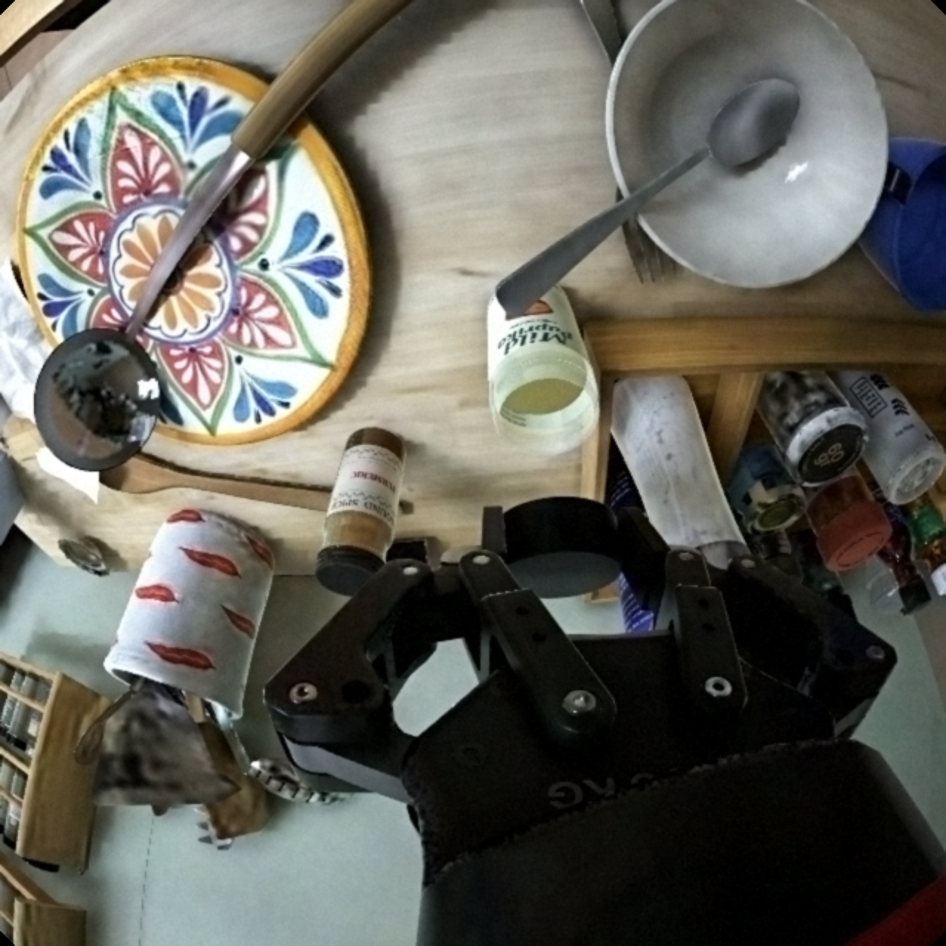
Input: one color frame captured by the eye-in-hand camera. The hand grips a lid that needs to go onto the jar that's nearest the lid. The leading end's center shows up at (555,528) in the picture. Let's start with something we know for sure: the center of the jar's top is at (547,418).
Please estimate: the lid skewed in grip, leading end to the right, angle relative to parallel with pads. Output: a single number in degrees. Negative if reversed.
-0.2

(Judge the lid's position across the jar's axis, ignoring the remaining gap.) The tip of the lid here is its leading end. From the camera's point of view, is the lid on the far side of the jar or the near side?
The far side

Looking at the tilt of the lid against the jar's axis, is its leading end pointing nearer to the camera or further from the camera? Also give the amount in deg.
7.5 deg nearer

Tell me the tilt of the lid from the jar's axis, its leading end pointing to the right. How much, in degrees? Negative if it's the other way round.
1.9

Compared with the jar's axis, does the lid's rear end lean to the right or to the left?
left

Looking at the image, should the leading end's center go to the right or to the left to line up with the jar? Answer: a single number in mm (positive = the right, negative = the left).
3

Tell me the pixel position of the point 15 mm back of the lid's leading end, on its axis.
(557,563)

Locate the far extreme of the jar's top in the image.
(552,455)

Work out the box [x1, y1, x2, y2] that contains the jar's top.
[493, 374, 600, 456]

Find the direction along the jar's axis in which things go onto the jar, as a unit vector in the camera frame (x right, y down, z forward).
[0.02, -0.74, 0.67]

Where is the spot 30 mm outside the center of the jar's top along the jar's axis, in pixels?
(555,472)

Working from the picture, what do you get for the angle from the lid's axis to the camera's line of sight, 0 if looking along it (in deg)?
62.6

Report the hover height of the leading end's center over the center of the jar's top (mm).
37

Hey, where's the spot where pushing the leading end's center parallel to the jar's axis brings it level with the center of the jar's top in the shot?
(546,460)

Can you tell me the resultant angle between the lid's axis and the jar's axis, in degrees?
7.7
